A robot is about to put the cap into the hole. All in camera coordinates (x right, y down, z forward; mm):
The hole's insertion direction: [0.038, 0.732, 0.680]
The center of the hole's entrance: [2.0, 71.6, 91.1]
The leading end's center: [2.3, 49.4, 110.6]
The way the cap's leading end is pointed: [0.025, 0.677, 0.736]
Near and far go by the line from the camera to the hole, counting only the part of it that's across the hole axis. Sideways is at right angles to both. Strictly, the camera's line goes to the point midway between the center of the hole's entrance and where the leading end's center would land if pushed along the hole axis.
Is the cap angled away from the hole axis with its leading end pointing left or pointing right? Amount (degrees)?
0°
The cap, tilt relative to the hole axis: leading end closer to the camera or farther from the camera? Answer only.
farther
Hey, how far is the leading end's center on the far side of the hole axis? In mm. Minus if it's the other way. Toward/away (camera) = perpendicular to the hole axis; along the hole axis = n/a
29
